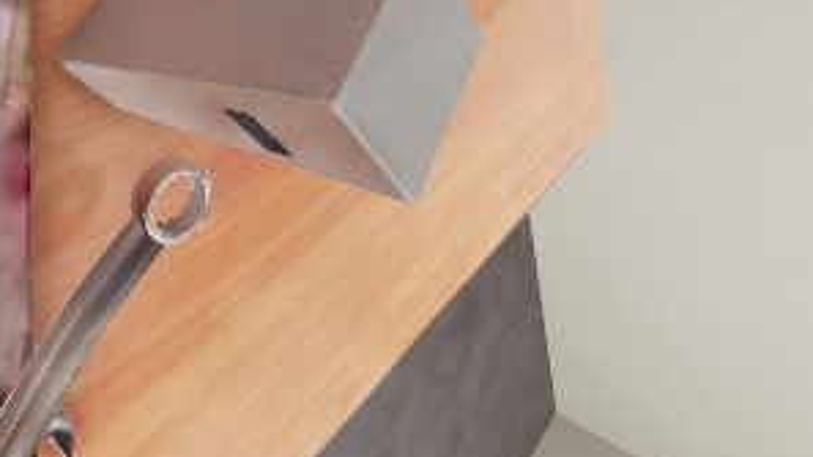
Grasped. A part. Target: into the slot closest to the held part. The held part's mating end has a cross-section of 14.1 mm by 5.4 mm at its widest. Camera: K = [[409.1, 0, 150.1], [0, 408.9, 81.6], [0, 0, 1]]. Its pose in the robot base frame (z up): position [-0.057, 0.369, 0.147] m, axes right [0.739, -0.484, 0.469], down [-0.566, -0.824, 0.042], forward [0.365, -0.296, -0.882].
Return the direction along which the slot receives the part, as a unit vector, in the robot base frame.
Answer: [0.94, 0.35, 0.00]
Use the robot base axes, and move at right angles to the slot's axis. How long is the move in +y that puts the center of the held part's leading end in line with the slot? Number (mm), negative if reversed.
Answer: -9.2
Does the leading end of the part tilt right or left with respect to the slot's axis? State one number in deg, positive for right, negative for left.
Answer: +1
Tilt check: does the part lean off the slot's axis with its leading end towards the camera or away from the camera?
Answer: towards
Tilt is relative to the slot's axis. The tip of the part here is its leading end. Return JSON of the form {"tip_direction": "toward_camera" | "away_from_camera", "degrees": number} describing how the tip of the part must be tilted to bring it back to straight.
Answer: {"tip_direction": "away_from_camera", "degrees": 6}
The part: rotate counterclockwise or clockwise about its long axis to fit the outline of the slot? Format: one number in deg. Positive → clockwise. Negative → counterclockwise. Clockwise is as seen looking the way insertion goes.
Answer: -2
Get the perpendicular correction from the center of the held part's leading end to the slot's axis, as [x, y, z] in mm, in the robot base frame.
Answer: [3.4, -9.2, -0.9]
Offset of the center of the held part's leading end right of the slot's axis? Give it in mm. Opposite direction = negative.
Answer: -7.1
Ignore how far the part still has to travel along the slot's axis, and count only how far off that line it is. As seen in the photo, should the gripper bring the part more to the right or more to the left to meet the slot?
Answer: It should bring it more to the right.
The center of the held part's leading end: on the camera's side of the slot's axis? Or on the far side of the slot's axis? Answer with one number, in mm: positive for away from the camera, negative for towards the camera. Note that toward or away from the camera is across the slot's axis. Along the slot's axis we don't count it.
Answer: -6.9
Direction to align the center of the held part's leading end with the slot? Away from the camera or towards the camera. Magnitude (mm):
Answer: 6.9 mm away
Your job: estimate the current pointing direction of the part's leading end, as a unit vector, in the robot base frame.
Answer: [0.91, 0.41, 0.09]
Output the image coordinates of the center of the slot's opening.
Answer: [258, 133]
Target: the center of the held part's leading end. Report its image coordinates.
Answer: [195, 162]
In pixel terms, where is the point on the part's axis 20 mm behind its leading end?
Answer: [132, 271]
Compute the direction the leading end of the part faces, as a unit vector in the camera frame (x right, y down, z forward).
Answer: [0.52, -0.84, 0.13]
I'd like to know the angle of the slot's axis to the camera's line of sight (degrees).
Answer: 75
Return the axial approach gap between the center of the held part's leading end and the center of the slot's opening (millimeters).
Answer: 11.5
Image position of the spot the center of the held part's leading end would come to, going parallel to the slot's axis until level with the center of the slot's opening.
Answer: [228, 105]
